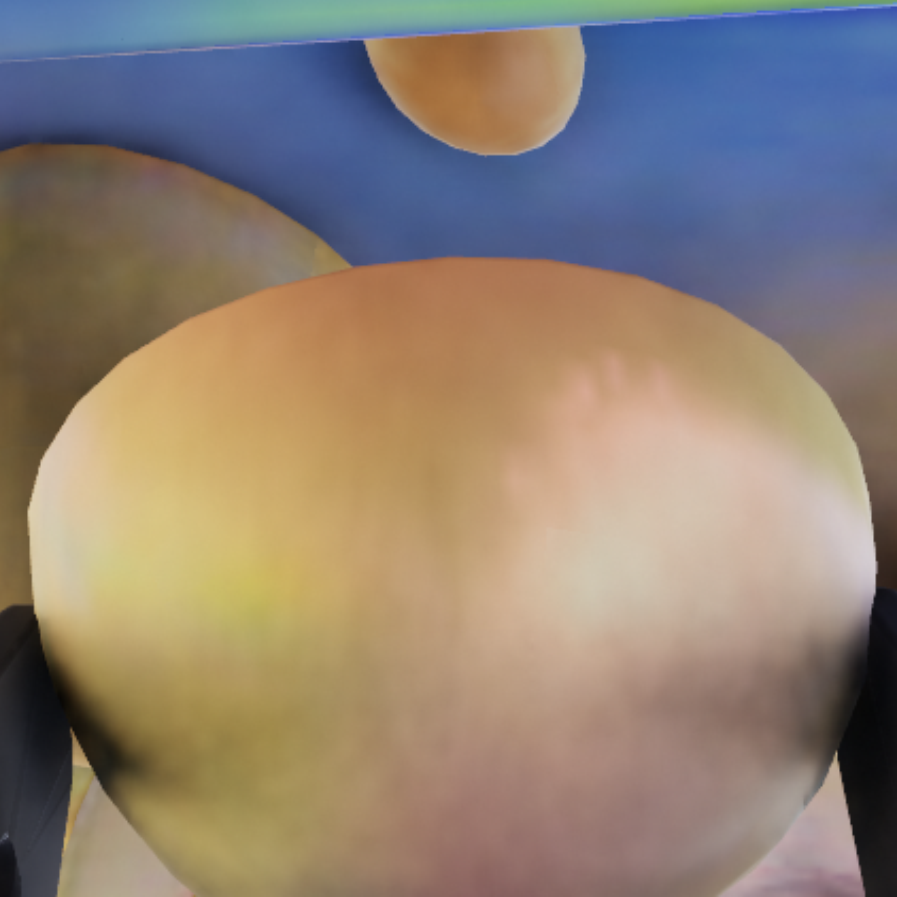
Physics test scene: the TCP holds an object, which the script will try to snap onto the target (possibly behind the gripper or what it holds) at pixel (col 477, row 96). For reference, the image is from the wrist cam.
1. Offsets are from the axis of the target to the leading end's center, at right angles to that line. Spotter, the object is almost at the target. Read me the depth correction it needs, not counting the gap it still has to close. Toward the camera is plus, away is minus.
+8 mm
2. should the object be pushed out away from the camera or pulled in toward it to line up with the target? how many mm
pulled in toward the camera, 8 mm
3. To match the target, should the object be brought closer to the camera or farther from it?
Closer
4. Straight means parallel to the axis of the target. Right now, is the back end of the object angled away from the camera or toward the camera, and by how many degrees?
Away from the camera, 4.0 degrees
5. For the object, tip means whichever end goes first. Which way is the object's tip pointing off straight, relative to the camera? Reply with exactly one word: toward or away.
toward
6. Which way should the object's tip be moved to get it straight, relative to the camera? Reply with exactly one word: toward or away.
away
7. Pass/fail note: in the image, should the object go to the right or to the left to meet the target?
To the right
